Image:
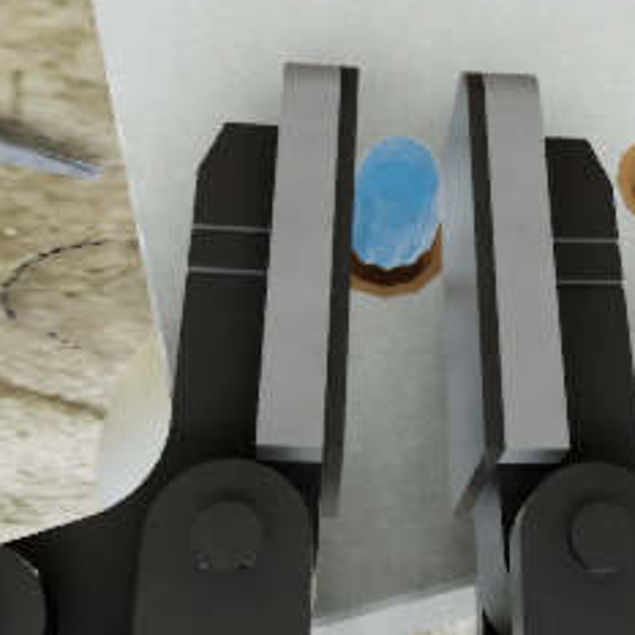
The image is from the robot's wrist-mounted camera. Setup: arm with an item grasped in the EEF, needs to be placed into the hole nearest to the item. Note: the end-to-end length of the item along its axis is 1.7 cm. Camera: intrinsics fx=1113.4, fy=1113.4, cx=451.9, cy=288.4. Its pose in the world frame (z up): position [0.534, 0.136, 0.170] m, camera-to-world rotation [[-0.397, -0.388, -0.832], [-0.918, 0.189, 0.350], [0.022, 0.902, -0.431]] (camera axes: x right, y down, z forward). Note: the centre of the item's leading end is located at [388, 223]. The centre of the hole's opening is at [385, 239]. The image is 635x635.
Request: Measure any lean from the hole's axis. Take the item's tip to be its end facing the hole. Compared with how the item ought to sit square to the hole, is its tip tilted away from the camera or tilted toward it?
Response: Away from the camera
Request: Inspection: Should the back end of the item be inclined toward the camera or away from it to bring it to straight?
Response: The back end should be inclined 10.2° away from the camera.
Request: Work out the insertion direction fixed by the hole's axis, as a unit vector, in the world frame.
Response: [-0.85, 0.52, 0.00]
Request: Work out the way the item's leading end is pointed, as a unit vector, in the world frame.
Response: [-0.85, 0.50, -0.18]
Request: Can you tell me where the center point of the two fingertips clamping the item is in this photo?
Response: [403, 182]
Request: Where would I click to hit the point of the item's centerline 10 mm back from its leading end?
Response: [395, 193]
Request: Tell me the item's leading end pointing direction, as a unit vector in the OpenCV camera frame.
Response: [-0.13, 0.26, 0.96]
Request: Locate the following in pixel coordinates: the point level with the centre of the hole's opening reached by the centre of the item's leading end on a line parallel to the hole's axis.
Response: [385, 235]
